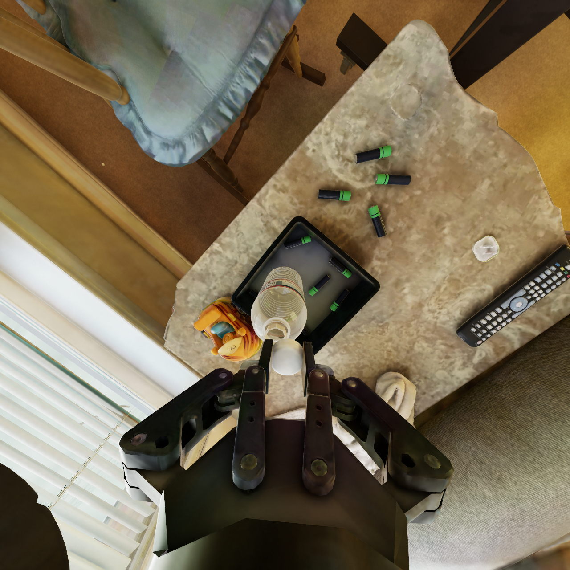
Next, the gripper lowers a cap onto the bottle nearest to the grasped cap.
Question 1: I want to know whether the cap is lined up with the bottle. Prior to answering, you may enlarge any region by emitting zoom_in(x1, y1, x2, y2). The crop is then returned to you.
zoom_in(240, 290, 340, 390)
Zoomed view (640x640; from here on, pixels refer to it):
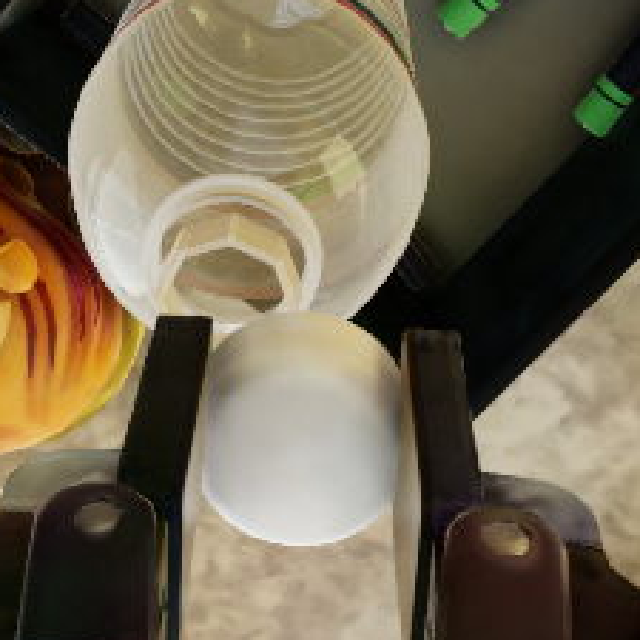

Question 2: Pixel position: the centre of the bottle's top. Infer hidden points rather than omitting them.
(225, 303)

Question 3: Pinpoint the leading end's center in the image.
(300, 407)

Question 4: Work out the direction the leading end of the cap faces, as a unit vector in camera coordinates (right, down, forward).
[0.03, -0.25, 0.97]

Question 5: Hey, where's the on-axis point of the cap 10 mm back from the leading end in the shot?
(299, 452)

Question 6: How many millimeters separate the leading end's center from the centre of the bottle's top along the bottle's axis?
31 mm

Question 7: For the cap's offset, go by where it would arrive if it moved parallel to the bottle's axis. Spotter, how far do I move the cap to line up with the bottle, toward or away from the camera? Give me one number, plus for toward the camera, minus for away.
-4 mm

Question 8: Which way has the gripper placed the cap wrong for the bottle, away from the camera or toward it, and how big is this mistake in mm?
Toward the camera, 4 mm.

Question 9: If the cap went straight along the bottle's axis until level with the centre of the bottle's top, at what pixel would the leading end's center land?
(306, 287)

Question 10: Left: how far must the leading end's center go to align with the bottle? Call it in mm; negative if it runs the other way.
12

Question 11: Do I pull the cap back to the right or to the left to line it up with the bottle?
left

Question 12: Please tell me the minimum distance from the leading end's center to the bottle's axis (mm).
12
